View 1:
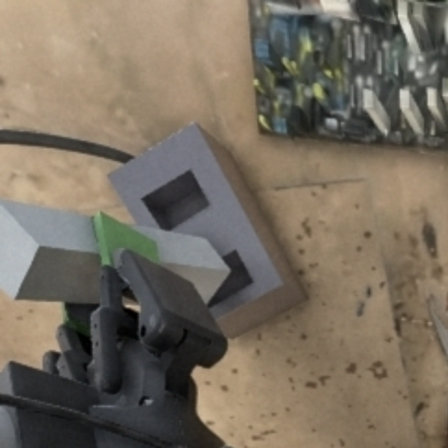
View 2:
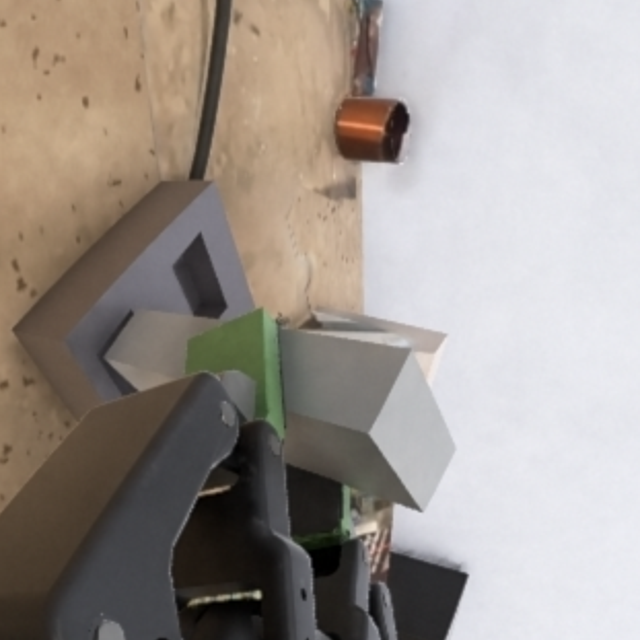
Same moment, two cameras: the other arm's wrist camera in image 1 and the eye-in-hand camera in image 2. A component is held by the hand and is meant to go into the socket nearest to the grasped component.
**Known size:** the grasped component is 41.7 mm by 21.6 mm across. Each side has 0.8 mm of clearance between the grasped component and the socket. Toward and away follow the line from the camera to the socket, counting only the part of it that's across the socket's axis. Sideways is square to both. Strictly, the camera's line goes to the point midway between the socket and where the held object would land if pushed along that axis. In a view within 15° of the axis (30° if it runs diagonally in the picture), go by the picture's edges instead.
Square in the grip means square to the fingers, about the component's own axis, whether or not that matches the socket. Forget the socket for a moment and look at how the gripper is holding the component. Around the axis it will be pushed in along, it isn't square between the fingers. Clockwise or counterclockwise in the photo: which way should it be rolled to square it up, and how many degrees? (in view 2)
clockwise, 3 degrees

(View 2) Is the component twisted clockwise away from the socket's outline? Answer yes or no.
No

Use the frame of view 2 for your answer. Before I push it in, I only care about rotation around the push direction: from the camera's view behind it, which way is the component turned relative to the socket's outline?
Counterclockwise

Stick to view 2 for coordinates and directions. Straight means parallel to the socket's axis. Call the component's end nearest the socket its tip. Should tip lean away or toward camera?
toward

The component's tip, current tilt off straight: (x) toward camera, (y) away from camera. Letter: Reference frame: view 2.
y

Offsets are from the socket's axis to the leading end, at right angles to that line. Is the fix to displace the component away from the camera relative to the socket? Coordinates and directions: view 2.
Yes

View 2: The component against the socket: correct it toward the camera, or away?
away

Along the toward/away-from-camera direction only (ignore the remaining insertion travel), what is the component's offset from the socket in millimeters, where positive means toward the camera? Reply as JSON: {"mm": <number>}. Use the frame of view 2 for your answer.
{"mm": 2.8}

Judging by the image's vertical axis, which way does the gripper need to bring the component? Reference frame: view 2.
Down

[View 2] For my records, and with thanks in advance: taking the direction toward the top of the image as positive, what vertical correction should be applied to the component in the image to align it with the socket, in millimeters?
-2.4 mm

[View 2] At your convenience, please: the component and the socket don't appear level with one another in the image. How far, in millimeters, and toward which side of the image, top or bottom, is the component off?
Toward the top, 2.4 mm
